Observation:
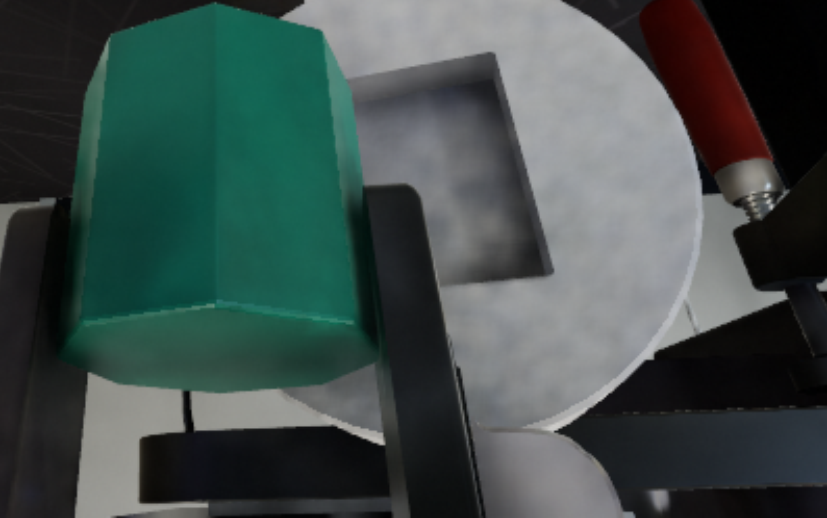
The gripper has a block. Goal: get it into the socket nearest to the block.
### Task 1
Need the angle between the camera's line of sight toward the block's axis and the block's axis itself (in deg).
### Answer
28°
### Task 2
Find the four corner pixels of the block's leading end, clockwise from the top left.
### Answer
(210, 156), (311, 135), (335, 385), (210, 395)
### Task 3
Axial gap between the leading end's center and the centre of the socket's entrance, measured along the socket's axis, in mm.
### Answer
17.9 mm
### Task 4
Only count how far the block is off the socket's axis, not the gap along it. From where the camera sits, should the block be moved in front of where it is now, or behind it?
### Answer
behind
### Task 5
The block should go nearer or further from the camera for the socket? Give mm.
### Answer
Further, 10.0 mm.
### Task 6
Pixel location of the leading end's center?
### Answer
(264, 256)
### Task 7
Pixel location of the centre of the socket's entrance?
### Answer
(404, 170)
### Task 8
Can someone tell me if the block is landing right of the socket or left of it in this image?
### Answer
It's landing left of it.
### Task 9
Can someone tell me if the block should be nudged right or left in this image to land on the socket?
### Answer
It should be nudged right.
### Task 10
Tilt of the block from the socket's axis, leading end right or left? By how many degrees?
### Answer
right, 3°
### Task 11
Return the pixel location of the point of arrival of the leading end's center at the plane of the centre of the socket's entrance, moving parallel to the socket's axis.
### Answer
(290, 283)
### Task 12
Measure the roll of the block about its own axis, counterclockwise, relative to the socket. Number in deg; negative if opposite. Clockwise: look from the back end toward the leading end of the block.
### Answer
0
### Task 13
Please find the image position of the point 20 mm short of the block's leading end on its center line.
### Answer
(214, 205)
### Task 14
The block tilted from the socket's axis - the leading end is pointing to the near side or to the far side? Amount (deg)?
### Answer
near side, 6°
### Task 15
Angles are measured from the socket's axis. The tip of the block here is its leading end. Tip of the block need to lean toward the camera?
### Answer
No
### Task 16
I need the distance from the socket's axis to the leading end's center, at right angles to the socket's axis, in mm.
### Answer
29.2 mm
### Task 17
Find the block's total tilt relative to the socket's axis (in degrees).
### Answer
7°
